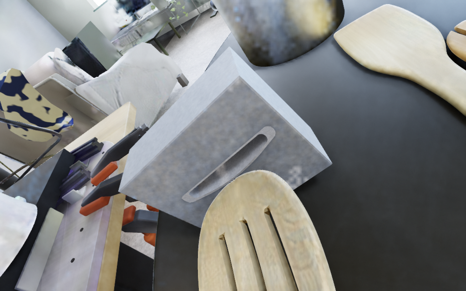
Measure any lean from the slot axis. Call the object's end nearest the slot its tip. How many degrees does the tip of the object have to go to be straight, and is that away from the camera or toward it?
2.9°, away from the camera

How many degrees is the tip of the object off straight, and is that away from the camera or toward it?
2.9°, toward the camera

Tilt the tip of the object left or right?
Right

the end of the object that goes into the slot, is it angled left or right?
left

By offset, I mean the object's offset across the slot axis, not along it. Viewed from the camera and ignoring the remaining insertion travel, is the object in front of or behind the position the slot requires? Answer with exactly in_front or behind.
in_front

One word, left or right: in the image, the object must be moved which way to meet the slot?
left

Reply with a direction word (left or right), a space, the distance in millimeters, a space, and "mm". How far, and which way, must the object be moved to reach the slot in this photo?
left 1.0 mm
